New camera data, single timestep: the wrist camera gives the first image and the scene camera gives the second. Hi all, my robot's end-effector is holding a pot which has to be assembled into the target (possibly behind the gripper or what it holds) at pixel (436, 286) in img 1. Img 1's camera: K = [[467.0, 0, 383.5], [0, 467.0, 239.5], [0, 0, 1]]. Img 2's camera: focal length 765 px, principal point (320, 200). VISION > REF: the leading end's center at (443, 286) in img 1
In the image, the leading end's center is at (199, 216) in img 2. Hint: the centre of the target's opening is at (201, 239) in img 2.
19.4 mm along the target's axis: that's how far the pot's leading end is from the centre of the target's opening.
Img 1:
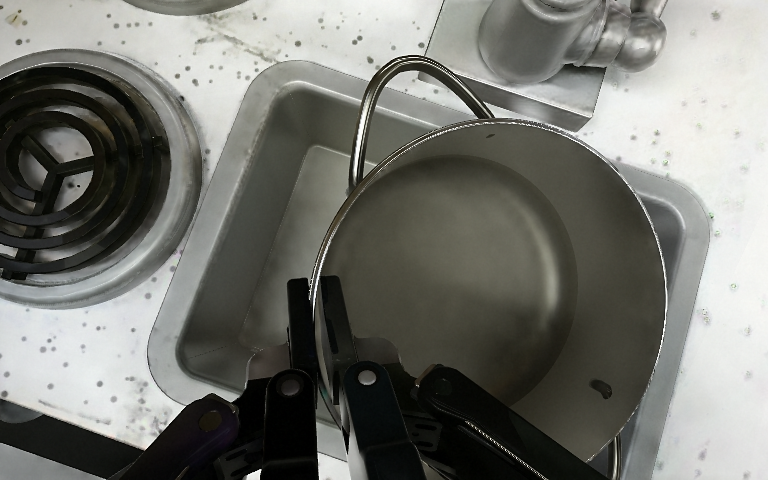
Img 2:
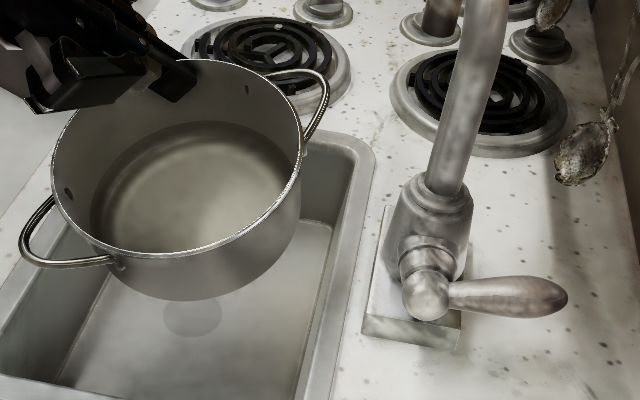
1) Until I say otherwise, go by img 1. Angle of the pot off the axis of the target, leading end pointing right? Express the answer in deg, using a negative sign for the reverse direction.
-11
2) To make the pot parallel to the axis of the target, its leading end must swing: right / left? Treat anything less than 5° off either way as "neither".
right
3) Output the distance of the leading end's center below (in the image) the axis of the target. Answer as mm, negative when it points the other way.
0.7
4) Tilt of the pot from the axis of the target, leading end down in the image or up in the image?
up
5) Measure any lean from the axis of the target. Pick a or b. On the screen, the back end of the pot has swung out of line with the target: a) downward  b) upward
a
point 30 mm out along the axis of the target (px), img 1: (445, 284)
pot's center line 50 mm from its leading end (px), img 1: (490, 306)
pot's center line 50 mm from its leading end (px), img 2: (181, 162)
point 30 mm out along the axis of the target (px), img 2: (200, 202)
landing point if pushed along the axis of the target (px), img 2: (200, 240)
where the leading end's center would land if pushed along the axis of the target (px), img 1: (438, 287)
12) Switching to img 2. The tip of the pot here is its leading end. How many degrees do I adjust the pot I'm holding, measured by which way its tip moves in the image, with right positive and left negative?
-10°
